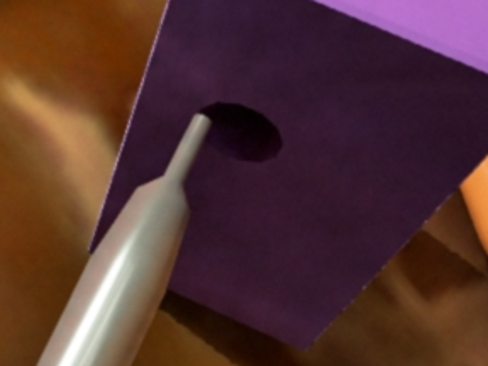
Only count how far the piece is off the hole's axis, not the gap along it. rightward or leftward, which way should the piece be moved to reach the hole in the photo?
rightward
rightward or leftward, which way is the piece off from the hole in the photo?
leftward
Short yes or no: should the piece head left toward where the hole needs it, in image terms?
No
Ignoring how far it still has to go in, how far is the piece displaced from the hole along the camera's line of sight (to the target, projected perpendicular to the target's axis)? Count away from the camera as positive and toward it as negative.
-3 mm
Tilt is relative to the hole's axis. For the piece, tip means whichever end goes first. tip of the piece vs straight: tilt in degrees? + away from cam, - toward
-10°
